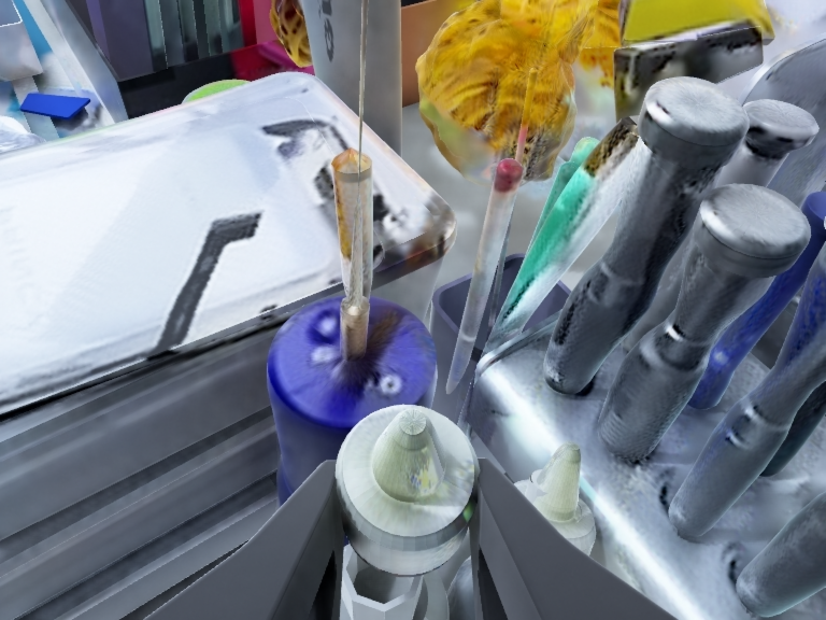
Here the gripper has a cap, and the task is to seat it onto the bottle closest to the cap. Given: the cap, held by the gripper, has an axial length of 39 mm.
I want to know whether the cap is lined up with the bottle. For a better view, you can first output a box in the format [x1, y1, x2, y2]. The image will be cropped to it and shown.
[190, 230, 580, 620]
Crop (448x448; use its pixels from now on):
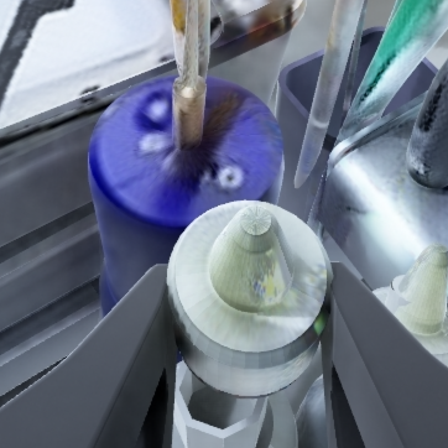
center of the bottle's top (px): (220, 386)
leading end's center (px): (245, 322)
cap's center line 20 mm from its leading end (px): (247, 276)
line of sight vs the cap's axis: 17°
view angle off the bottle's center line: 19°
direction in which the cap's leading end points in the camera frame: [-0.02, 0.55, 0.83]
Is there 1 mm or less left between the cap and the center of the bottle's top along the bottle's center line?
no
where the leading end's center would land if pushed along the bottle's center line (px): (240, 392)
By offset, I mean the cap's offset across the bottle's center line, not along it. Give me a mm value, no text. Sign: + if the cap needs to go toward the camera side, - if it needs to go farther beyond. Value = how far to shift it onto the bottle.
-0.8
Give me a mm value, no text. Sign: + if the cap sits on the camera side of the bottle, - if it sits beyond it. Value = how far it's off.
0.8
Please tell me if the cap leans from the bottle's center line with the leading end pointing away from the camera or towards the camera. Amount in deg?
7° away
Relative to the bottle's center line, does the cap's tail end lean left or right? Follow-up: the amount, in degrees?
1° left
